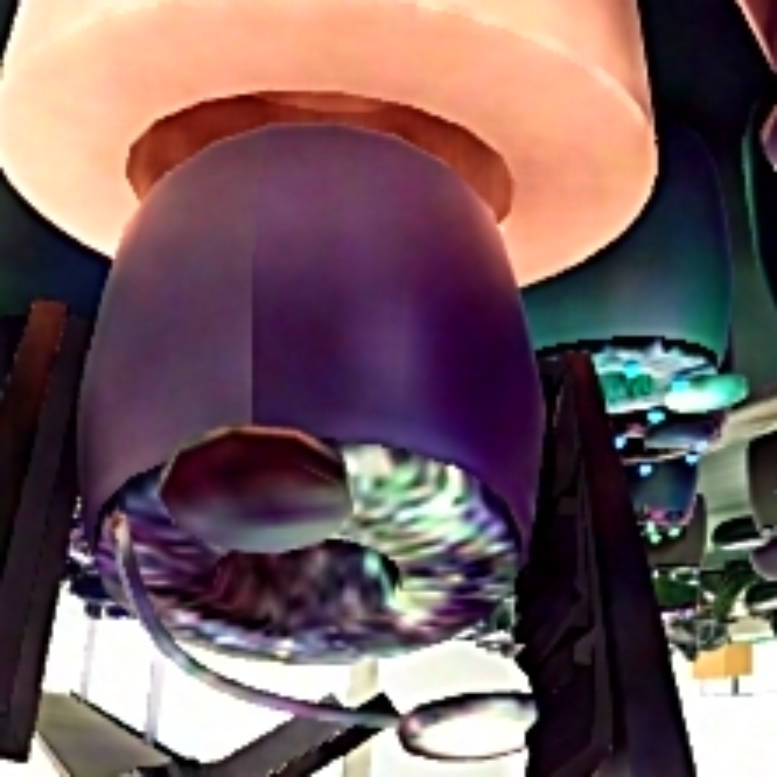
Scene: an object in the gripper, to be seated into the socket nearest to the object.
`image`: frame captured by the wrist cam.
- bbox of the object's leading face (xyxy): [129, 118, 498, 386]
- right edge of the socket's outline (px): (512, 208)
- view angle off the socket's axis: 63.6°
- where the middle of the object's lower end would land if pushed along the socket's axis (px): (319, 197)
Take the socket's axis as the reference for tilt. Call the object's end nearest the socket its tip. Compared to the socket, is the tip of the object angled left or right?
Left.
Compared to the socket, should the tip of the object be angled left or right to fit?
Right.
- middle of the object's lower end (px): (313, 268)
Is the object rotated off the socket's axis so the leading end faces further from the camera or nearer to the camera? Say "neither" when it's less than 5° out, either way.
further
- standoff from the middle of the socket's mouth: 0.0105 m
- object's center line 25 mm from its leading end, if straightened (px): (298, 454)
